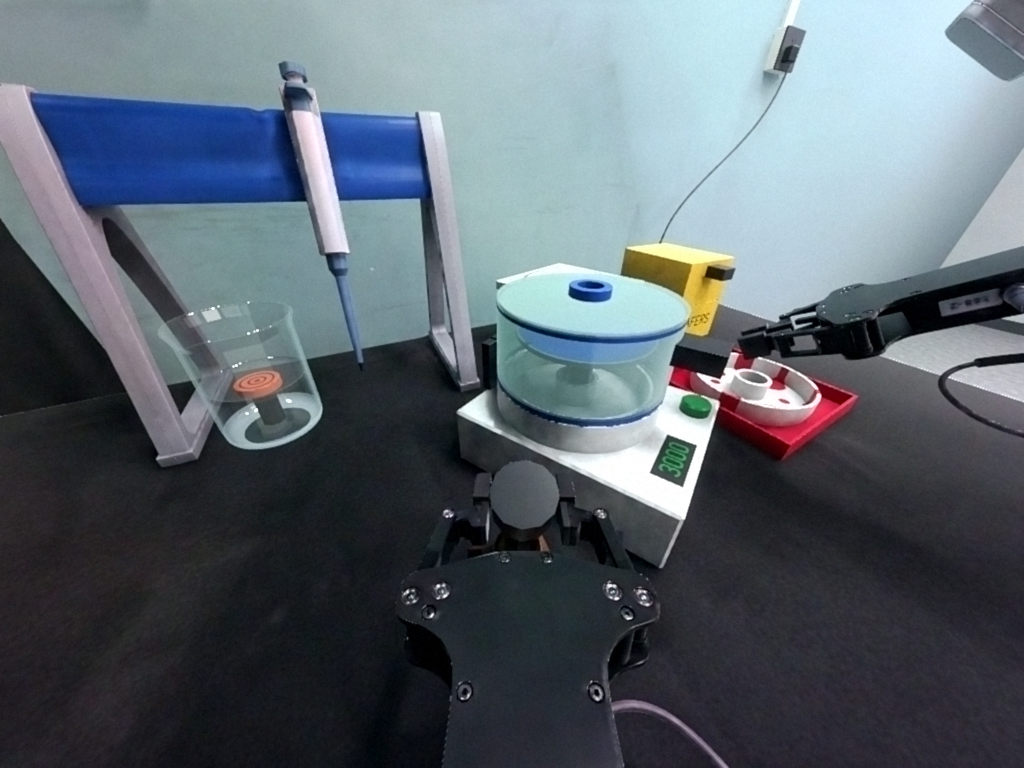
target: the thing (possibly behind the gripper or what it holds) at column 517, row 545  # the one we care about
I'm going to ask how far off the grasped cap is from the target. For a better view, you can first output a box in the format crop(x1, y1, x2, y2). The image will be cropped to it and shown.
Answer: crop(440, 420, 600, 580)
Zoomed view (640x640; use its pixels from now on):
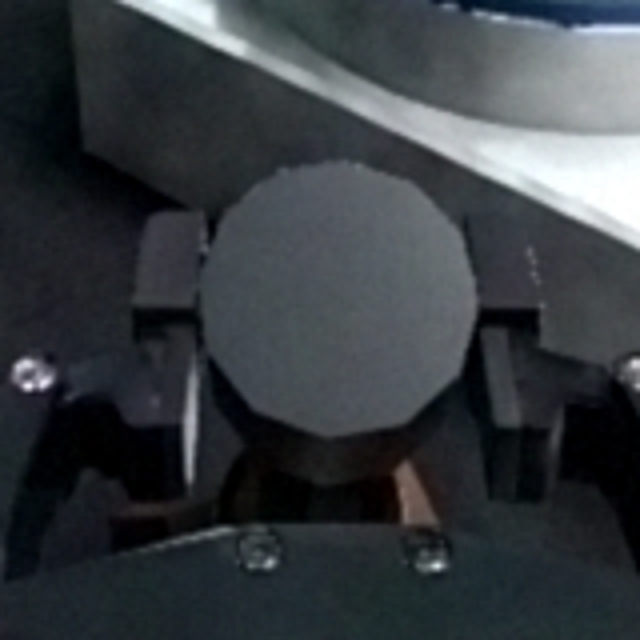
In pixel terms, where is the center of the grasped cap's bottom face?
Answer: (333, 348)
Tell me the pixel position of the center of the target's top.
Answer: (311, 502)
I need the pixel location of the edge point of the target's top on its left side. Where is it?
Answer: (216, 497)
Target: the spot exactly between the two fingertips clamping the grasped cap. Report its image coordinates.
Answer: (333, 282)
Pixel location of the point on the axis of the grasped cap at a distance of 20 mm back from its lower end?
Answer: (336, 296)
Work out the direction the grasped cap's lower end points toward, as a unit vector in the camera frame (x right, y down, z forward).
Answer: [0.00, 0.61, 0.79]
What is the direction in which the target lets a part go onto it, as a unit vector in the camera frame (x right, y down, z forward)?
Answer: [-0.01, 0.85, 0.53]
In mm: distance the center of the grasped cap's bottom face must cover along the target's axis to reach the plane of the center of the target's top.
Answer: 11.6 mm
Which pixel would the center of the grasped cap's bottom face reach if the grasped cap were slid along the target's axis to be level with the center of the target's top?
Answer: (330, 402)
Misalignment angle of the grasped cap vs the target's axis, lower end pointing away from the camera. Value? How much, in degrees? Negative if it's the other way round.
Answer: 20
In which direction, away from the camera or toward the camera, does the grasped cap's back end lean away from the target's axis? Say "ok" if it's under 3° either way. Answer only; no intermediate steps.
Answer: Toward
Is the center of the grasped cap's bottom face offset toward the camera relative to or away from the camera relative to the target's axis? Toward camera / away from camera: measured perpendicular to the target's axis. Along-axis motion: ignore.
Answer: Away
